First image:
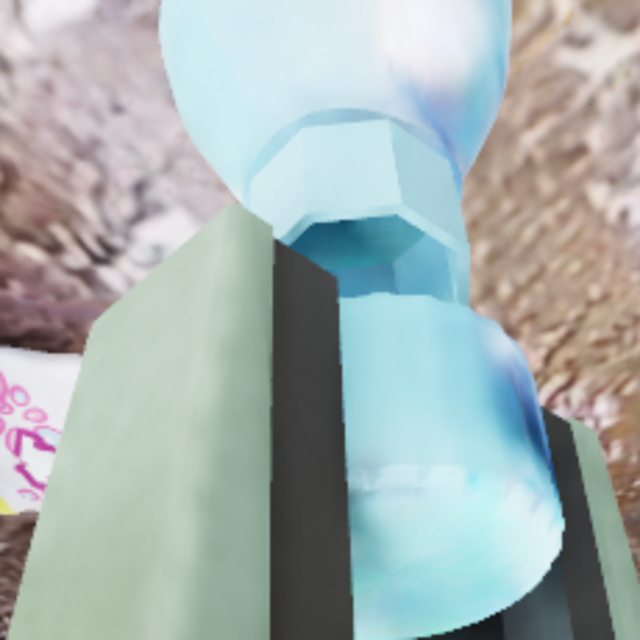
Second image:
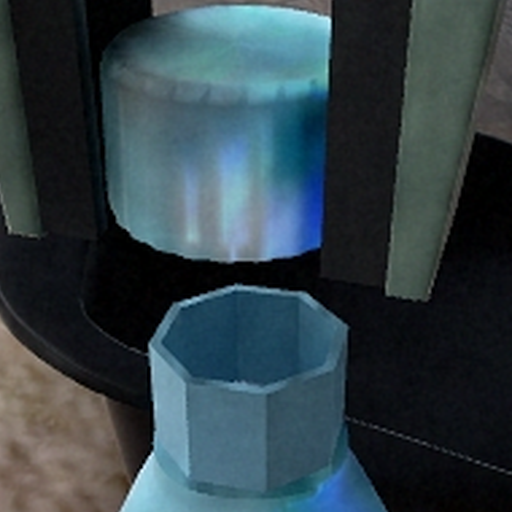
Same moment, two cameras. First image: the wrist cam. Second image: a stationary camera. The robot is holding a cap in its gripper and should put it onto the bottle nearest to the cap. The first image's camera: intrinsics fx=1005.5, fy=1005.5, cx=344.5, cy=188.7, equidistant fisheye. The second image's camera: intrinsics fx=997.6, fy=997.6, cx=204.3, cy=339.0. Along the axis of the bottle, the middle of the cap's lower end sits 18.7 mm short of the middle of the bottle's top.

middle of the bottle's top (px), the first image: (362, 291)
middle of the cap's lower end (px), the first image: (373, 401)
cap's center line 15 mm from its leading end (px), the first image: (387, 530)
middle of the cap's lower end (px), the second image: (236, 199)
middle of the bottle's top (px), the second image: (249, 334)
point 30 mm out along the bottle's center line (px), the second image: (247, 119)
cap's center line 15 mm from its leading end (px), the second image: (237, 82)
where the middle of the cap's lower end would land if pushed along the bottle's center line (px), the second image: (238, 325)
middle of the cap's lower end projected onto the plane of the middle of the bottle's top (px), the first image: (360, 273)

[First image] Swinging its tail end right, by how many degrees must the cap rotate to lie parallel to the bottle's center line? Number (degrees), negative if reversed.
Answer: 0

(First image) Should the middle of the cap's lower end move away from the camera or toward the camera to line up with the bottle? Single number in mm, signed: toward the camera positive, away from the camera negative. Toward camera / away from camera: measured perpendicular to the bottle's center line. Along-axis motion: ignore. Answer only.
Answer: -2.8
